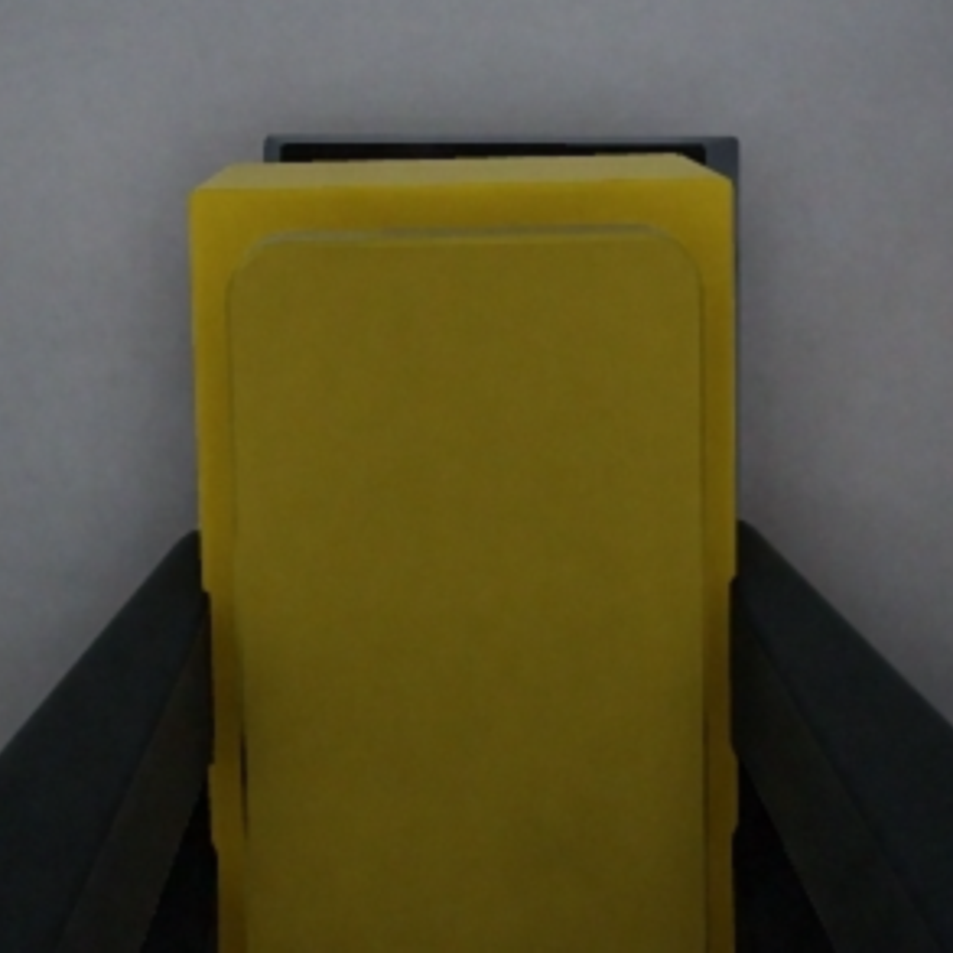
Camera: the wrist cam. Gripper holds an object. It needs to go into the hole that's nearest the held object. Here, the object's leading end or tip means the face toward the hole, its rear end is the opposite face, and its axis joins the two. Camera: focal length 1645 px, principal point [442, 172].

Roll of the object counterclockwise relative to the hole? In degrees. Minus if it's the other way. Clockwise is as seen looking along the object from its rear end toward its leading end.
1

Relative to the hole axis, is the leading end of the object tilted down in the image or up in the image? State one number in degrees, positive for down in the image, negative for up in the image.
-6

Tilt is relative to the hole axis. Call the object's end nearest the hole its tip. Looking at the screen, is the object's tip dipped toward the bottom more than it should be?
No

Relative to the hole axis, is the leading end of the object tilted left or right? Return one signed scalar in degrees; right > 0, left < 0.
0
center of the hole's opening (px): [501, 591]
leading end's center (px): [465, 605]
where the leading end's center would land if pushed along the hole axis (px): [463, 590]
